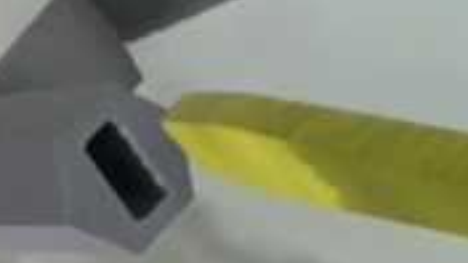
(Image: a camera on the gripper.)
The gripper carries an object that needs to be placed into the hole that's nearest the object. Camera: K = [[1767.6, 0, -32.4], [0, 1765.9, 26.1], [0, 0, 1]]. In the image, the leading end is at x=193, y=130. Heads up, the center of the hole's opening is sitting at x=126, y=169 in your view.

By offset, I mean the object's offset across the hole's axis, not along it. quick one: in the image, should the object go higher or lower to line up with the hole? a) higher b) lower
b

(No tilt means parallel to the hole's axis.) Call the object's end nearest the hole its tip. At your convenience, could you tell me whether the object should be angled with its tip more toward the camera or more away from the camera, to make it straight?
Toward

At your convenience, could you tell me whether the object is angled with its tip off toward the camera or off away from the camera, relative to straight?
Away

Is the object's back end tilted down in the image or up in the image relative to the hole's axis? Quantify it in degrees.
down, 7°

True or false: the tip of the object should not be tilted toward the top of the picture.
True

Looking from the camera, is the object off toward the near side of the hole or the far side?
Near side

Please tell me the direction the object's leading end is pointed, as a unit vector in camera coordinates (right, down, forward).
[-0.30, -0.03, 0.95]

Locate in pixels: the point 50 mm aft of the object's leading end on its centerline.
x=402, y=173

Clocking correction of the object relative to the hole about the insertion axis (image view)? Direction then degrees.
CW 7 deg

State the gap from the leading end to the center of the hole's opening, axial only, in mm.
21.0 mm

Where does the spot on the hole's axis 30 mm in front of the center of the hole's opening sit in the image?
x=257, y=163

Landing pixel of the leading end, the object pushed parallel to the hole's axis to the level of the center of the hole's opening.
x=106, y=136
